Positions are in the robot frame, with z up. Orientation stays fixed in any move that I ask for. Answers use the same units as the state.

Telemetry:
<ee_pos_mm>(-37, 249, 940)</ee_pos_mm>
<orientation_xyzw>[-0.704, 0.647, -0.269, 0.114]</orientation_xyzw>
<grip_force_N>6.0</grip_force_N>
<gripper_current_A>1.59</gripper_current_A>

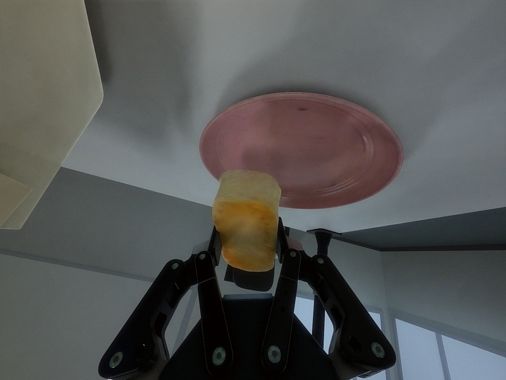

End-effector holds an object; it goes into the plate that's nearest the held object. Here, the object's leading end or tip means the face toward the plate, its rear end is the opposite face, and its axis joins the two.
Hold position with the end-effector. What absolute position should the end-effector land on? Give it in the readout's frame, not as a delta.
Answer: (-37, 249, 940)

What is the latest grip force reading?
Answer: 6.0 N
